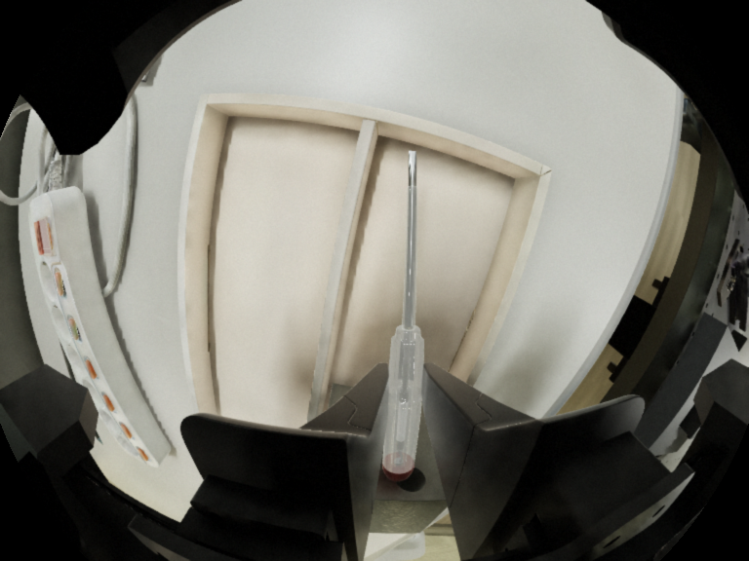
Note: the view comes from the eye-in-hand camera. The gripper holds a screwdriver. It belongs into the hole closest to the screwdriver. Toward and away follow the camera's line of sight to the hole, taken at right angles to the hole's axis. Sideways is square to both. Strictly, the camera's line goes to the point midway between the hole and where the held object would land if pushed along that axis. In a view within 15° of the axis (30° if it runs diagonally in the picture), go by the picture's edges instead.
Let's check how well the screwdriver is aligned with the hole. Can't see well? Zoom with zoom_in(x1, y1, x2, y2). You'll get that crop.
zoom_in(340, 380, 470, 510)
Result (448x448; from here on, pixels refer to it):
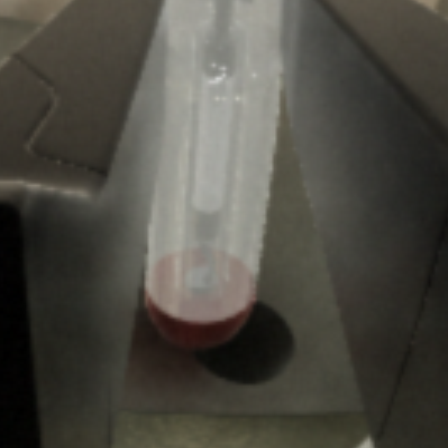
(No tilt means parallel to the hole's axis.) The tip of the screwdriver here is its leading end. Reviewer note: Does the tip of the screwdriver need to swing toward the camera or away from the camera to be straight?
The tip needs to swing 1.7° away from the camera.
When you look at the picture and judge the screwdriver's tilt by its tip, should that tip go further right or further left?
The tip should go further left.
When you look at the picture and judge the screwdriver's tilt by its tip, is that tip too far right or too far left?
The tip is too far right.
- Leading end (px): [197, 321]
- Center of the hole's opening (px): [242, 339]
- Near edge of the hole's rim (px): [218, 377]
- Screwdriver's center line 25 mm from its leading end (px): [208, 201]
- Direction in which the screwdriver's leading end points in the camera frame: [-0.01, 0.99, 0.17]
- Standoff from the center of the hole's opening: 3.0 mm
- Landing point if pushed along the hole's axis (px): [191, 331]
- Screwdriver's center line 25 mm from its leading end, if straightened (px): [253, 224]
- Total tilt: 15.1 degrees
